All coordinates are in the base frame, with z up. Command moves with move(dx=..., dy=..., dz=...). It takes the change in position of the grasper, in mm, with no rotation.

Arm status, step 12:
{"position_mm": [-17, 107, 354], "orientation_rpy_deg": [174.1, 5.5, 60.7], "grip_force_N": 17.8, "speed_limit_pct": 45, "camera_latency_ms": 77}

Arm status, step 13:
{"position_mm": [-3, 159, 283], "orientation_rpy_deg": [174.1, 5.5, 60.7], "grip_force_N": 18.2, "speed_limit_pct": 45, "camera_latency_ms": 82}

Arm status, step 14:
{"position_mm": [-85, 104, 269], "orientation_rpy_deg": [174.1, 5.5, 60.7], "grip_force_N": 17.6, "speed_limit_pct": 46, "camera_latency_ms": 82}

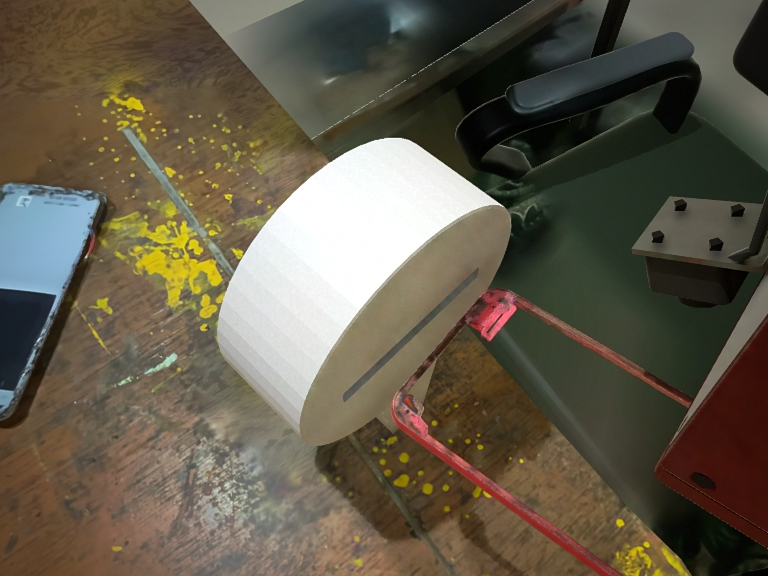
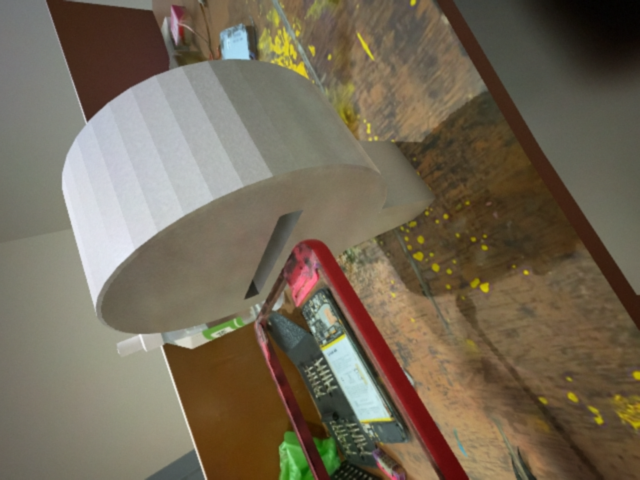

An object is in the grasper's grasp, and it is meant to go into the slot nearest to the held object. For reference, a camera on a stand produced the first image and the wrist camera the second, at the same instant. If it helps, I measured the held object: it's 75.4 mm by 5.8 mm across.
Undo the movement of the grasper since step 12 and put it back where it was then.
move(dx=68, dy=3, dz=85)
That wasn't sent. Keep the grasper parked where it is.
move(dx=0, dy=0, dz=0)
